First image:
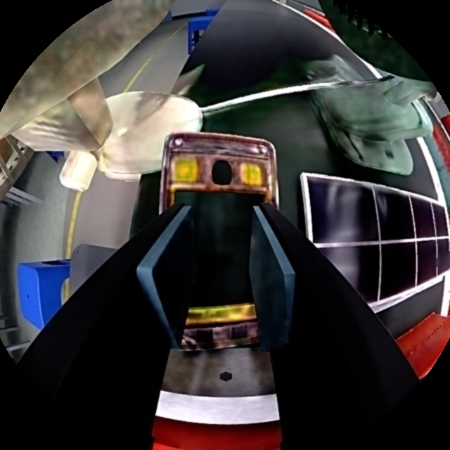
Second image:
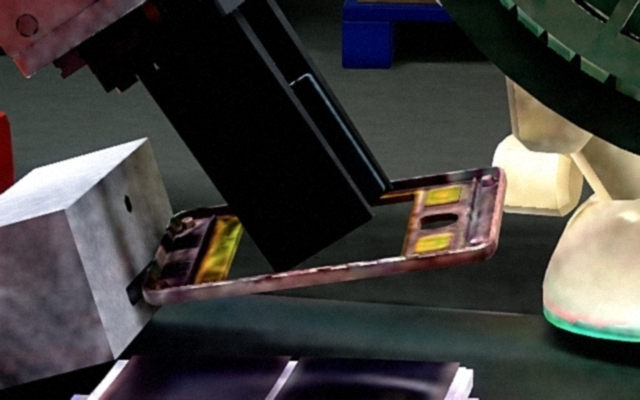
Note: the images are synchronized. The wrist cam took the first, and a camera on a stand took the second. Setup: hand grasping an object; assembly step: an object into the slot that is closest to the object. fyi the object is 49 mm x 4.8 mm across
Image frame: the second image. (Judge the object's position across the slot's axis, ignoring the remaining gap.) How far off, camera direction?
1 mm too far from the camera.
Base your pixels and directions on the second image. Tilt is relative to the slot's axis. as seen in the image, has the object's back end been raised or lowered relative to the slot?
it's been lowered.
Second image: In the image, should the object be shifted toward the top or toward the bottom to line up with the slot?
Toward the bottom
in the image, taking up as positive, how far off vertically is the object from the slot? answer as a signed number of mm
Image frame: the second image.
+3 mm
